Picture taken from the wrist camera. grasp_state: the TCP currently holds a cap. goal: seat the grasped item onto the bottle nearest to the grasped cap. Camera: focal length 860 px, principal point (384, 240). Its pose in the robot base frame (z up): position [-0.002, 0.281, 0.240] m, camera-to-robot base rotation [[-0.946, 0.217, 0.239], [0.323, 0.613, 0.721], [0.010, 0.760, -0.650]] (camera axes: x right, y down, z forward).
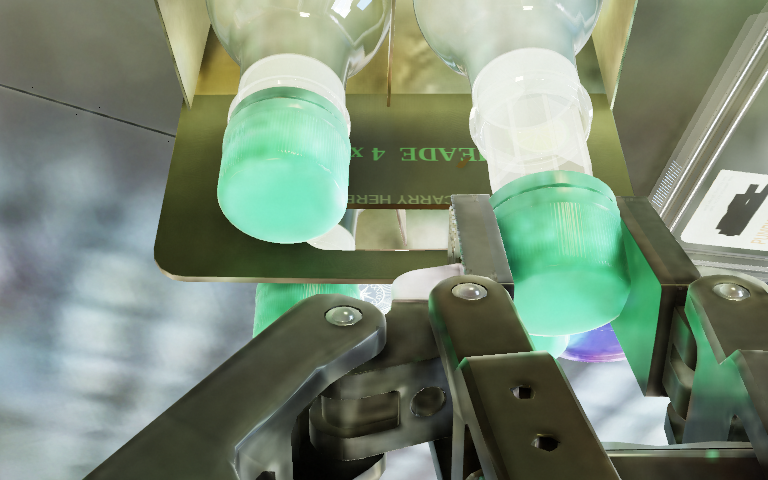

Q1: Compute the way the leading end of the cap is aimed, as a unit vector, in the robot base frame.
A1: [-0.04, -0.08, -1.00]

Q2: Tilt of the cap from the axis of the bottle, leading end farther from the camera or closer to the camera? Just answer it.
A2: closer

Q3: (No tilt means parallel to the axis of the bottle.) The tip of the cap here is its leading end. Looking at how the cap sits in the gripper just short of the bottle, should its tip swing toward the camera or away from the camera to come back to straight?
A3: Its tip should swing 5° away from the camera.

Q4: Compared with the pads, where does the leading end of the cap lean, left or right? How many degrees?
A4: 0°

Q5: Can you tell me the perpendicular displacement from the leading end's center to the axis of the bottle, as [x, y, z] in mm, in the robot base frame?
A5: [0.3, 0.3, 0.0]

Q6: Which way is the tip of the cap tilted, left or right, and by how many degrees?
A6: Right, 2 degrees

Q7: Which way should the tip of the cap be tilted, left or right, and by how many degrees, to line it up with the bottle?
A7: Left, 2 degrees

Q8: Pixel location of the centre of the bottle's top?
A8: (542, 187)

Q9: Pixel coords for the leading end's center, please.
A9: (548, 211)

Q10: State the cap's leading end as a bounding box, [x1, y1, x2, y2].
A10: [482, 169, 616, 249]

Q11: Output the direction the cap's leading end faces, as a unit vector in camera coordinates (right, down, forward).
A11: [0.00, -0.82, 0.58]

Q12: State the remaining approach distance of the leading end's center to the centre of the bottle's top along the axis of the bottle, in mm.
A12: 7 mm

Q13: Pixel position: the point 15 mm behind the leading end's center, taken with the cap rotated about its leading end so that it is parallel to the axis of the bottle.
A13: (559, 273)

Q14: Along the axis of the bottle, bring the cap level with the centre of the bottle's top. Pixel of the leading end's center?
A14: (543, 186)

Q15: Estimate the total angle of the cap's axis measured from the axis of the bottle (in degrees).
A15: 5
